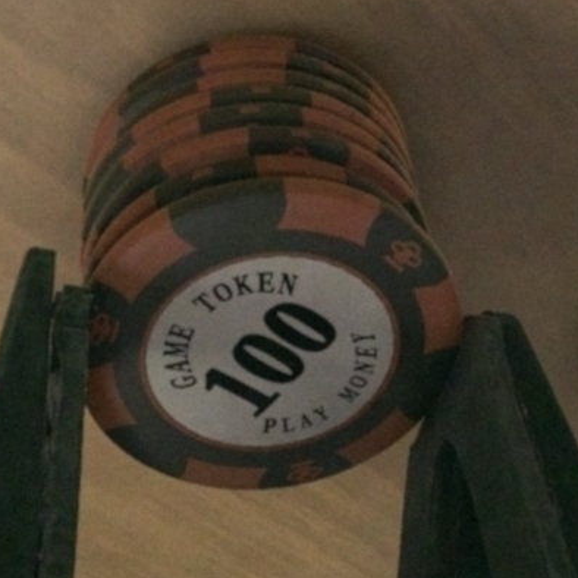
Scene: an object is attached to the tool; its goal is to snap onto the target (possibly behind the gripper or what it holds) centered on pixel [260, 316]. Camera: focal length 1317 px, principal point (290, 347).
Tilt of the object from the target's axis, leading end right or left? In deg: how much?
1.0 degrees left

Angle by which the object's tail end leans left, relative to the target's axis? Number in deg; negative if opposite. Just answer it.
-1.0

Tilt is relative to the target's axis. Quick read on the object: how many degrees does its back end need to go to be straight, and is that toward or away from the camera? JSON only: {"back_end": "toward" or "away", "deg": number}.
{"back_end": "away", "deg": 3.6}

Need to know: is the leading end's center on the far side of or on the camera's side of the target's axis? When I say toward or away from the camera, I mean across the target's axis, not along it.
Camera's side

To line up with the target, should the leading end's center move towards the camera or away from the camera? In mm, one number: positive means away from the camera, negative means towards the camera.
6.4
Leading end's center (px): (267, 337)
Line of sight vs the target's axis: 43.3 degrees
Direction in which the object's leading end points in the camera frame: [-0.13, -0.65, 0.75]
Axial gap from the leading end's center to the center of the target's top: 10.0 mm
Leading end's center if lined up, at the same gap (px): (269, 380)
